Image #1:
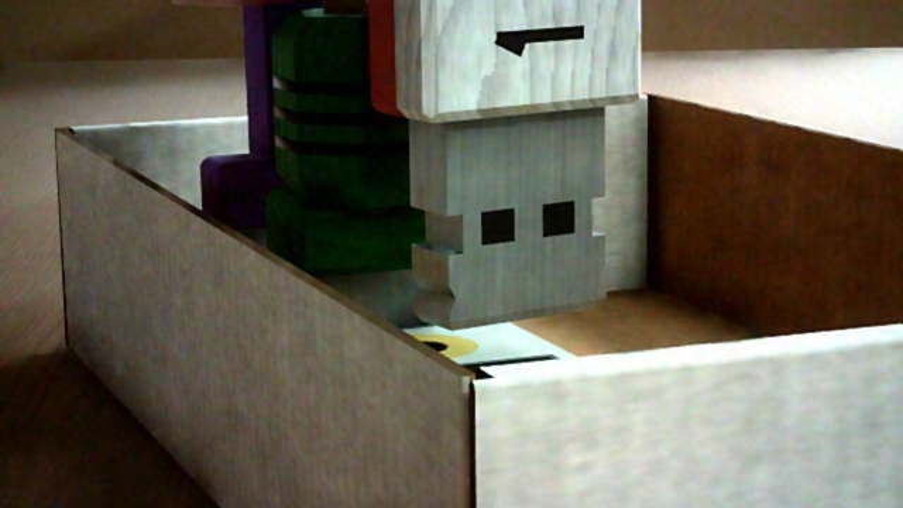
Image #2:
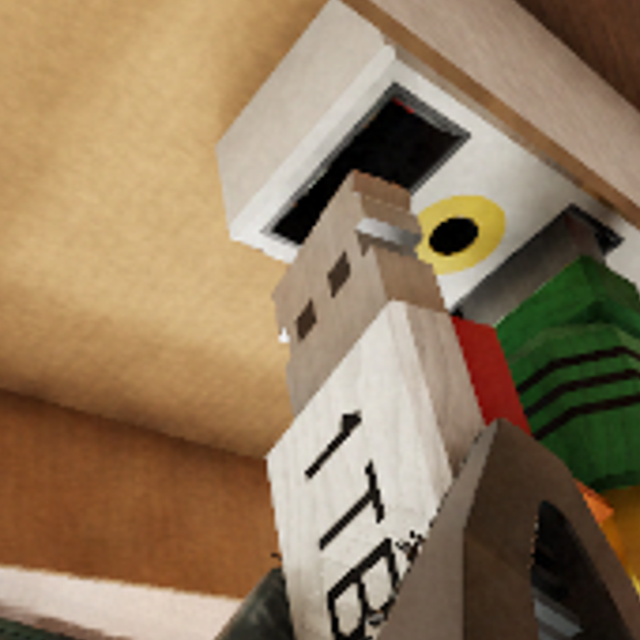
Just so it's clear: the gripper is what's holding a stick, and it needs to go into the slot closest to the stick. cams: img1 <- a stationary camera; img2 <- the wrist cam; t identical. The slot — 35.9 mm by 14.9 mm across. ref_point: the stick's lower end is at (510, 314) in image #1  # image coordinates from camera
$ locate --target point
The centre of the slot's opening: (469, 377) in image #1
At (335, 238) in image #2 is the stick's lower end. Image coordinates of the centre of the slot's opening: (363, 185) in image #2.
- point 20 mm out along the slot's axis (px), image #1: (467, 271)
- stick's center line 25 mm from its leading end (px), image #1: (508, 179)
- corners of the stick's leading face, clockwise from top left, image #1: (414, 320), (566, 297), (604, 308), (449, 332)
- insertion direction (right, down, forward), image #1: [0.02, 0.98, 0.18]
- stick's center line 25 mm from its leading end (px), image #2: (359, 334)
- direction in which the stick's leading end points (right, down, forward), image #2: [-0.19, -0.83, 0.52]
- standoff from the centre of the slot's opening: 12.3 mm
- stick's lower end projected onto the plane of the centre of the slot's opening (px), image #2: (325, 196)
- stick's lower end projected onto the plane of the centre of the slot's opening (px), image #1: (511, 379)
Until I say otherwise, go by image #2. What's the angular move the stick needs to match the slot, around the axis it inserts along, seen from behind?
10 degrees clockwise
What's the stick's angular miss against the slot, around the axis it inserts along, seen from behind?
10 degrees counterclockwise
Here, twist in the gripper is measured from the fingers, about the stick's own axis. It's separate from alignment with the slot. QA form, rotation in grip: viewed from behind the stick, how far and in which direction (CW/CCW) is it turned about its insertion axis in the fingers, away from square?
10° CCW
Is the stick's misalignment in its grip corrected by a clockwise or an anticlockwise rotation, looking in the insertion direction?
Clockwise
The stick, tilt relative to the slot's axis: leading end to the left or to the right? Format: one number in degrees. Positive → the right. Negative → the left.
0
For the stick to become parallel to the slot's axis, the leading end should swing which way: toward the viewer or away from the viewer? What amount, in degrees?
1 degree toward
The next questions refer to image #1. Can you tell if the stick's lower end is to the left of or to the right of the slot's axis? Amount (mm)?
7.7 mm right
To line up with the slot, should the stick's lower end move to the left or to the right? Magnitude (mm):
7.7 mm left
